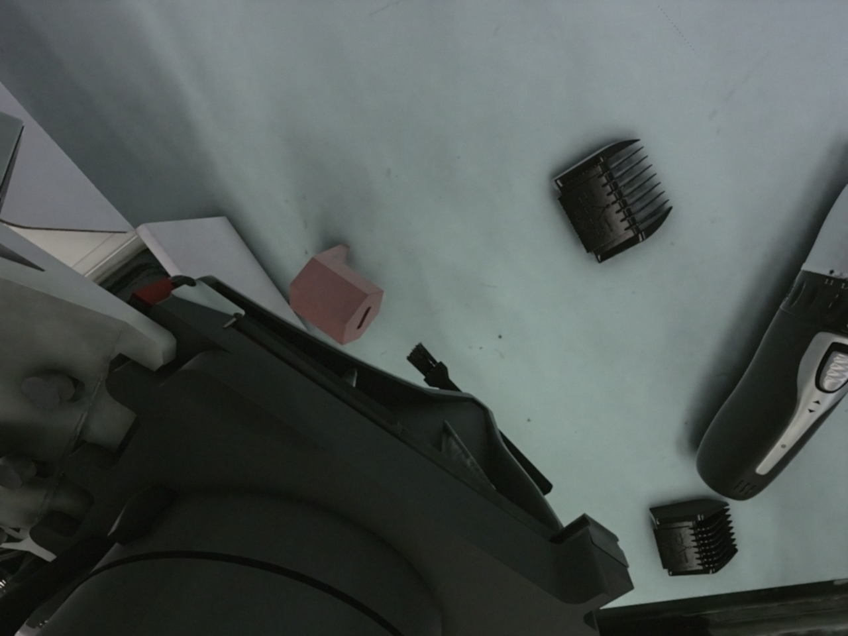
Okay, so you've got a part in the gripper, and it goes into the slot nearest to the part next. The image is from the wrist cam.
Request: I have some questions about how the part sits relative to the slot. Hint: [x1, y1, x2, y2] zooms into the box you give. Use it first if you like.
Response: [320, 280, 490, 450]
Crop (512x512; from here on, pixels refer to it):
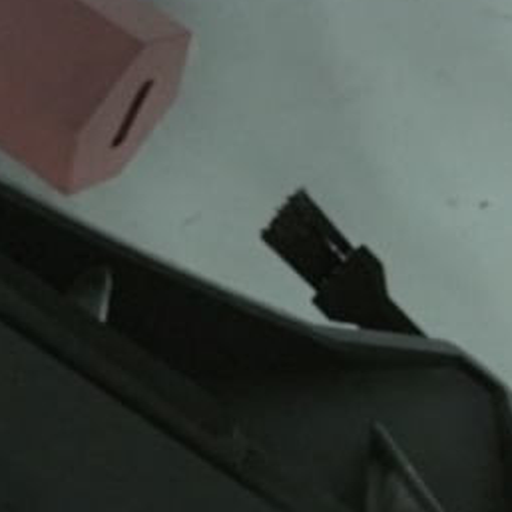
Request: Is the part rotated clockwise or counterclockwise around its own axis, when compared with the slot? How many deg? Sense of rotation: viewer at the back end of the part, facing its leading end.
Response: Counterclockwise, 15°
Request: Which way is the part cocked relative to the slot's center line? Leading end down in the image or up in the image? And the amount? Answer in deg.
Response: Up, 11°
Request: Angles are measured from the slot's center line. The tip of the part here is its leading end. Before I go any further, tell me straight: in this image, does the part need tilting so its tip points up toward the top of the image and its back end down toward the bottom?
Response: No
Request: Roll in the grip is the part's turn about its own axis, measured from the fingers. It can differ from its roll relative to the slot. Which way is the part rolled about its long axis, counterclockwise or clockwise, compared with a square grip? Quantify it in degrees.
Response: Counterclockwise, 15°
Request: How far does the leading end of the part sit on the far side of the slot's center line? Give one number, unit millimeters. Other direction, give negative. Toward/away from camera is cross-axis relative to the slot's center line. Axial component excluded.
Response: -4.4
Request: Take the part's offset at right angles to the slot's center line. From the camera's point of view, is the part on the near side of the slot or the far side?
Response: The near side.
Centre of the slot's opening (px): (131, 114)
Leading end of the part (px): (276, 209)
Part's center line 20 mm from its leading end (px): (371, 309)
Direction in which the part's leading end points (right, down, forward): [-0.69, -0.70, 0.21]
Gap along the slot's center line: 27.9 mm
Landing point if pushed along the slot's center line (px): (126, 105)
